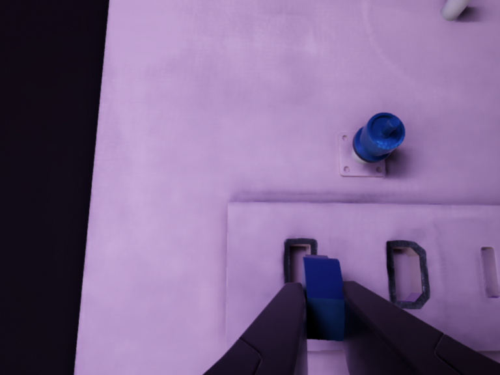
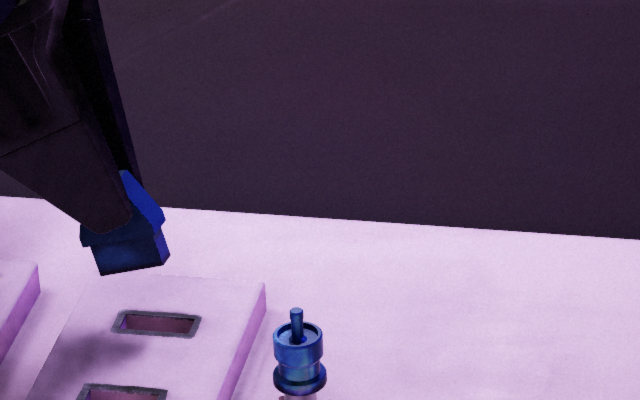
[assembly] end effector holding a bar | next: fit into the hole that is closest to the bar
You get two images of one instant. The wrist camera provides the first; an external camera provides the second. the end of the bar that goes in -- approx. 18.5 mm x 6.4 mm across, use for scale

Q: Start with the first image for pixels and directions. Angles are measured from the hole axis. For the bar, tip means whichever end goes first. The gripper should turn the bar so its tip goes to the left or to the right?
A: So the tip goes to the left.
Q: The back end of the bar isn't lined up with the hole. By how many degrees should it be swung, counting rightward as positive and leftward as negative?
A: +6°
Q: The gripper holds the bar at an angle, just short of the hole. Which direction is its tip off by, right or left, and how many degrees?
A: Right, 6 degrees
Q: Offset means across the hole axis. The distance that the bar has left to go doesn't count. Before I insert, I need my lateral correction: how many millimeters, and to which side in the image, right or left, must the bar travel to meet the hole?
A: 1 mm, left
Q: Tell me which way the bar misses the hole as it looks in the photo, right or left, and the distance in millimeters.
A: Right, 1 millimeter
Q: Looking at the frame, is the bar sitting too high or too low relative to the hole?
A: Too low
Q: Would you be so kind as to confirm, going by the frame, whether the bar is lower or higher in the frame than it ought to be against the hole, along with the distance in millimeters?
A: Lower, 4 mm
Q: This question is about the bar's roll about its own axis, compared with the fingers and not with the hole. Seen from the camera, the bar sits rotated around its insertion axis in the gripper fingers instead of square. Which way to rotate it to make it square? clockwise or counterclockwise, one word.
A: counterclockwise
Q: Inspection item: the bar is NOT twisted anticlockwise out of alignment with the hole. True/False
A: True
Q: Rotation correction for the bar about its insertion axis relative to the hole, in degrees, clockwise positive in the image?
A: -3
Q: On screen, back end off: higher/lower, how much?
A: Lower, 16°
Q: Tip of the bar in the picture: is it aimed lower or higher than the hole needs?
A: higher
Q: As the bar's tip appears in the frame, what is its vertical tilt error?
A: Tip tilted up
